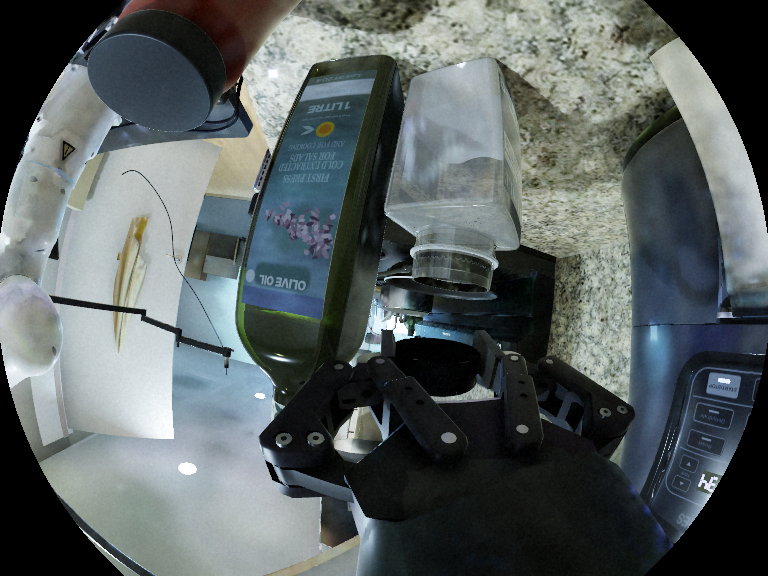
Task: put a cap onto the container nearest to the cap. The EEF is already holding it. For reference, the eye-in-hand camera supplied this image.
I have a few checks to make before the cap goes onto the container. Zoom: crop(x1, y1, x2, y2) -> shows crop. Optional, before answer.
crop(370, 260, 520, 410)
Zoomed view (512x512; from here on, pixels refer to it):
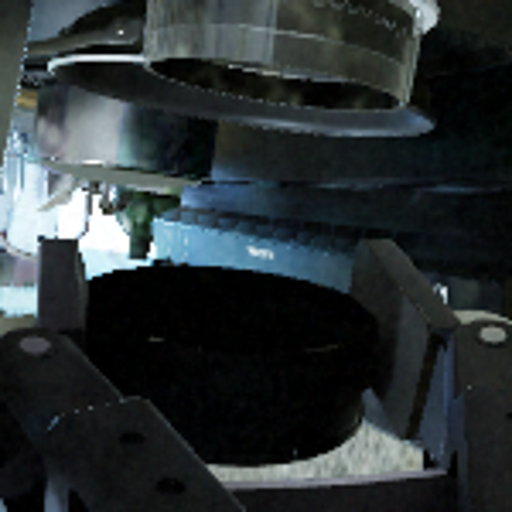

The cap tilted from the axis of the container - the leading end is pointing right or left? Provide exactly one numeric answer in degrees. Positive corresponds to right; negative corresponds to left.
-3

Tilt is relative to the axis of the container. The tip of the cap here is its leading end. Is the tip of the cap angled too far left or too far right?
Too far left

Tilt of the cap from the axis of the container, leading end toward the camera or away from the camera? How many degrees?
toward, 11°

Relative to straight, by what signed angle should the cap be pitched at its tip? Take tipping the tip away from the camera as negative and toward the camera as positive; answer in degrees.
-11°
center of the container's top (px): (274, 88)
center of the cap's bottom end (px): (226, 303)
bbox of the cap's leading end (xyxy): [71, 264, 378, 355]
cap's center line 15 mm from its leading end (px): (216, 381)
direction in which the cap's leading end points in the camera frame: [0.07, -1.00, -0.07]
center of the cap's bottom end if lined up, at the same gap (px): (240, 305)
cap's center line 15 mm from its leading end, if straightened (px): (211, 384)
